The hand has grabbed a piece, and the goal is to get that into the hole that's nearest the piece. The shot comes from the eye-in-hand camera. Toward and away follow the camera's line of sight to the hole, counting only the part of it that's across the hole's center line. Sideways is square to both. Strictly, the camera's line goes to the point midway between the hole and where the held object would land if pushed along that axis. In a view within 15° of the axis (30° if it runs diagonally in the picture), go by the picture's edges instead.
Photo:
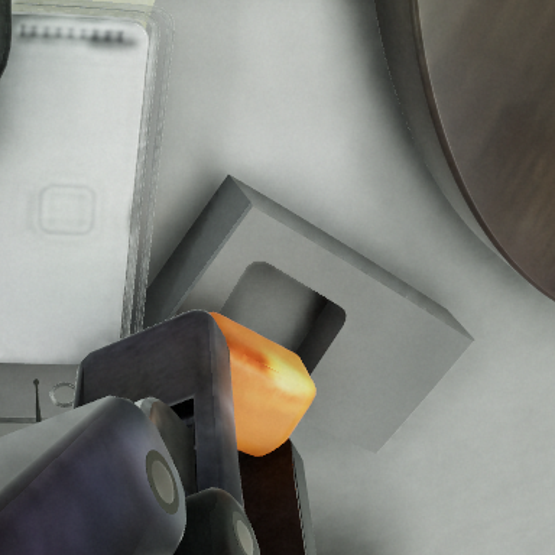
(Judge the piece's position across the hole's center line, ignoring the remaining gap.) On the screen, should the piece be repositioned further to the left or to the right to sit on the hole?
It should be repositioned further to the right.

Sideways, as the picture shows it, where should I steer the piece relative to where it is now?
Further right
